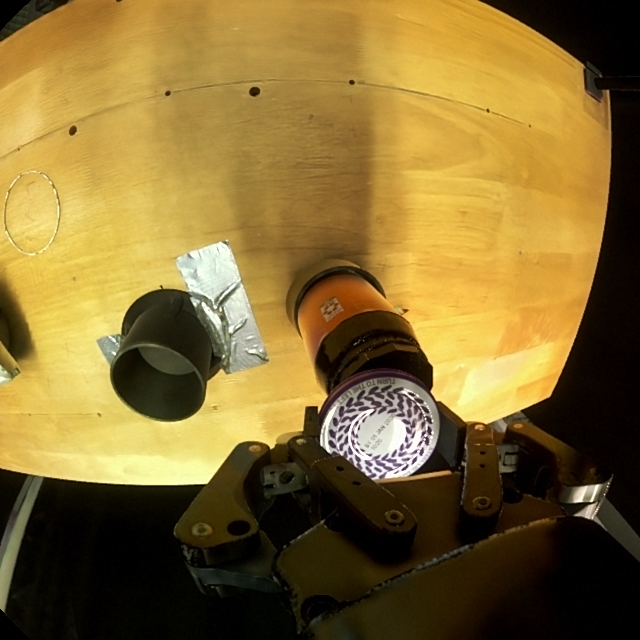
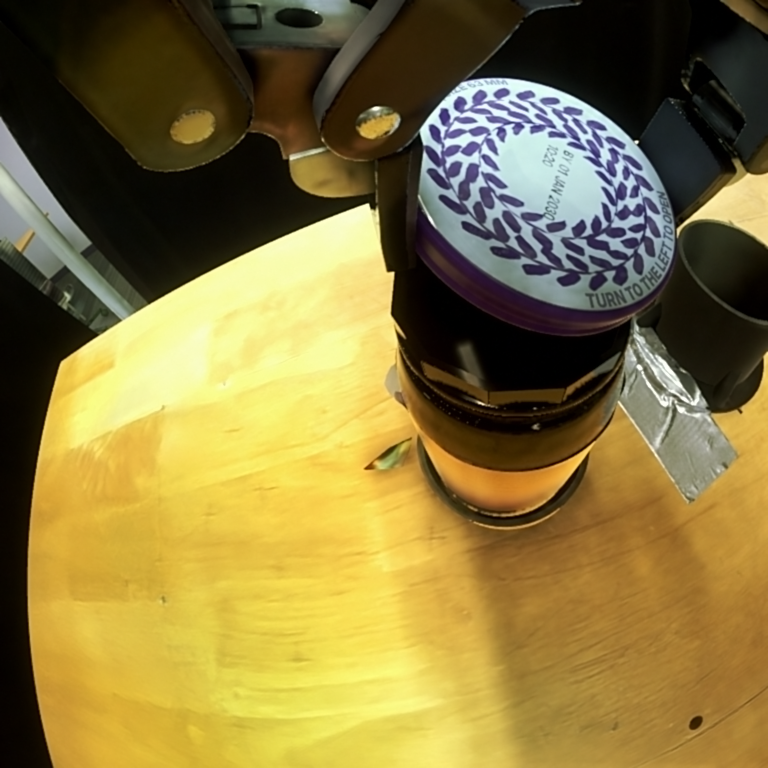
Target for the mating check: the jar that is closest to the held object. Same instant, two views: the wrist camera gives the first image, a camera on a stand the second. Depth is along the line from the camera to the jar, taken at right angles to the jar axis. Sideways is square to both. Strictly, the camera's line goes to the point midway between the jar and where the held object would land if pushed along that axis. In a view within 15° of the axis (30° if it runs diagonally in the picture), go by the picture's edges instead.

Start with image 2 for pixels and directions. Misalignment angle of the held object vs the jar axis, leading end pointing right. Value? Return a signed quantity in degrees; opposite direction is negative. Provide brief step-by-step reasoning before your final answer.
Leading end at (539, 194)
10 mm back along its center line: (556, 167)
If it were straight, that would be at (540, 156)
The difference has a component of 15.5 px right
At about 4.79 px/mm, that's 15.5 / 4.79 = 3.2 mm
Its rear end leans asin(3.2 / 10) = 19° that way, so its leading end points left
Answer: -19
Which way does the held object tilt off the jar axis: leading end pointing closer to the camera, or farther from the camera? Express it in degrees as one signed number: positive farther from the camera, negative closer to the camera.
16
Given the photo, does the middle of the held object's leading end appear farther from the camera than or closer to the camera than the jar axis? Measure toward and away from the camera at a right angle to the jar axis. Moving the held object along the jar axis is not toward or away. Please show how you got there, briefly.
Image 2: leading end at (539, 194), jar at (512, 278)
Image 1: leading end at (378, 428), jar at (388, 394)
Let g be the gap along the axis, d the offset away from image 2's camera, and s the offset to the right in image 2
s ≈ 6.0 mm
In image 2 it looks 19.5 mm out along the axis: 0.69 g + 0.73 d - 0.03 s = 19.5
In image 1 it looks -13.4 mm across the axis (right is positive): -0.83 d - 0.56 s = -13.4
Solving: g = 15.7 mm, d = 12.1 mm
Answer: farther
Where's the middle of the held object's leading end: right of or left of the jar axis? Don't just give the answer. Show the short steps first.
Leading end at (539, 194), jar at (512, 278)
Gap along the axis ≈ 15.9 mm
Pushed straight on, it lands at (538, 246)
Its miss has a component of 24.2 px right
Scale that way ≈ 4.06 px/mm
Offset = 24.2 / 4.06 = 6.0 mm
Answer: right
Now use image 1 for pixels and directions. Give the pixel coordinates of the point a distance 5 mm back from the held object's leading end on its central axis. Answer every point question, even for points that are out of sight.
(380, 432)
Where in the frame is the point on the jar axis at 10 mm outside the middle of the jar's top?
(395, 406)
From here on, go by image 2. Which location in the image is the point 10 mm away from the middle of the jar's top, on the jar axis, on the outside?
(512, 247)
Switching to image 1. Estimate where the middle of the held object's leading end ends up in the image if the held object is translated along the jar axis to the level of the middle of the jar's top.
(369, 408)
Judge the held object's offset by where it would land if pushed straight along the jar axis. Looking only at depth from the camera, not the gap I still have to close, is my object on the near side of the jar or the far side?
It's on the far side.
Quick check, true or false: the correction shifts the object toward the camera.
True
